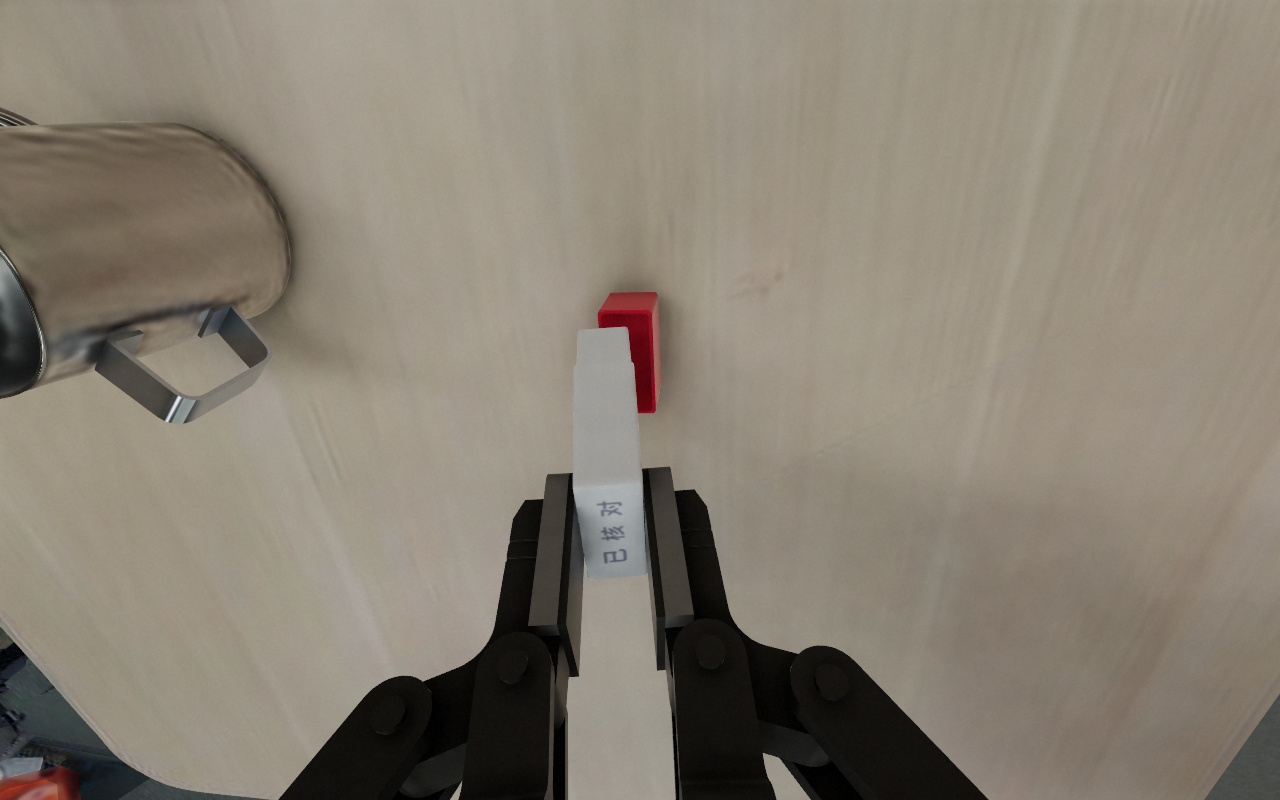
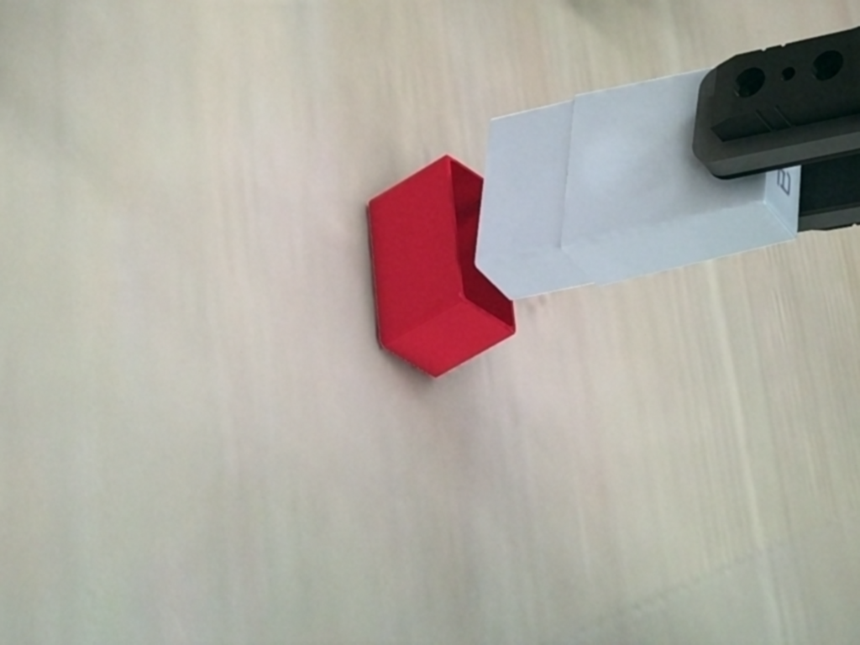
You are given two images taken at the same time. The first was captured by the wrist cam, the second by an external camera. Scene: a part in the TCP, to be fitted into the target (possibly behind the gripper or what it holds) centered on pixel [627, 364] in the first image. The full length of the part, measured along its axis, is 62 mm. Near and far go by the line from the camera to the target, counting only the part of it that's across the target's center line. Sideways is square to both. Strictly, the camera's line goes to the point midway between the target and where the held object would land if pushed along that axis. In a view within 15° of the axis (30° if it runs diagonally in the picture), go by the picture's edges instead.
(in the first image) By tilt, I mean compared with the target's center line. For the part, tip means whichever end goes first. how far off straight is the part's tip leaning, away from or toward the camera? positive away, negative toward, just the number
-7°

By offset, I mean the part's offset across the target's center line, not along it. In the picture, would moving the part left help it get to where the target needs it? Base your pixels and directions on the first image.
No

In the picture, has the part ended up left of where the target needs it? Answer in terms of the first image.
Yes

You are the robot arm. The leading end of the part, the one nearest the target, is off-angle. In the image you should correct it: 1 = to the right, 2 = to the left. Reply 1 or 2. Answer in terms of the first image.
1

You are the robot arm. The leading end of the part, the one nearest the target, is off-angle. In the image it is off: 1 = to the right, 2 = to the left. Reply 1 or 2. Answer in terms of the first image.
2
